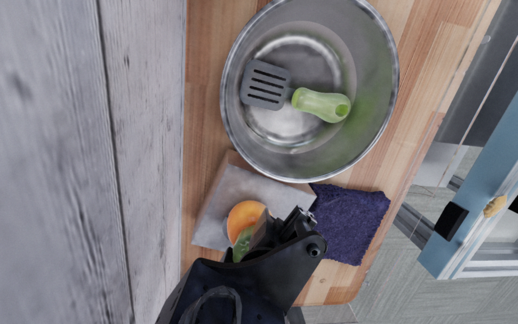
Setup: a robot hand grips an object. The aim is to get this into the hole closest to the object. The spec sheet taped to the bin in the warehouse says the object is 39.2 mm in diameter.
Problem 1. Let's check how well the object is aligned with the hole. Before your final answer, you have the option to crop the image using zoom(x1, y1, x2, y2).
zoom(200, 170, 320, 290)
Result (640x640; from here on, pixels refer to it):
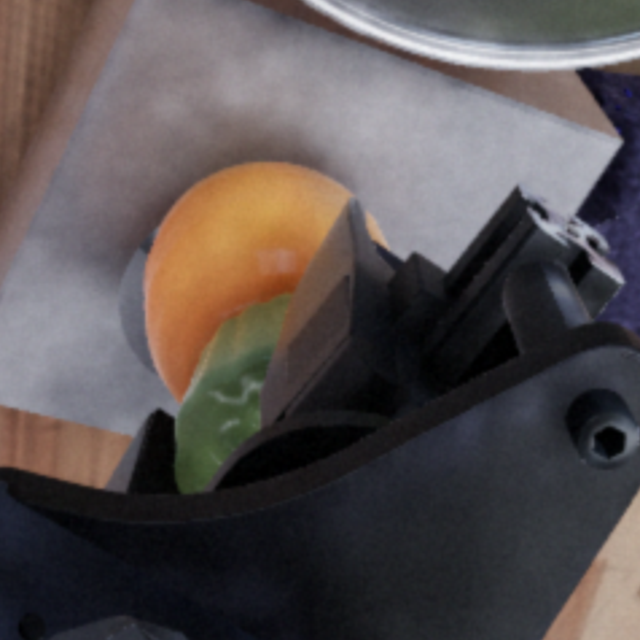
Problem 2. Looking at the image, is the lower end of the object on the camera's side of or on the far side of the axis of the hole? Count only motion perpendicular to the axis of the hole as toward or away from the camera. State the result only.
camera's side
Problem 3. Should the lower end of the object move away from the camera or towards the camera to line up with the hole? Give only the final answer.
away
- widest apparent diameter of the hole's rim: 262 px
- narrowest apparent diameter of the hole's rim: 205 px
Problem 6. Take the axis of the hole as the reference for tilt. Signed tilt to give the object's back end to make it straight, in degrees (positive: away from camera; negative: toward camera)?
+7.6°
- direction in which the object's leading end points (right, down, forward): [-0.14, -0.29, 0.95]
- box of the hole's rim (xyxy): [118, 191, 378, 399]
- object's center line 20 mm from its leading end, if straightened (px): (278, 348)
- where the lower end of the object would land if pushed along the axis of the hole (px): (263, 252)
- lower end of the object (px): (264, 259)
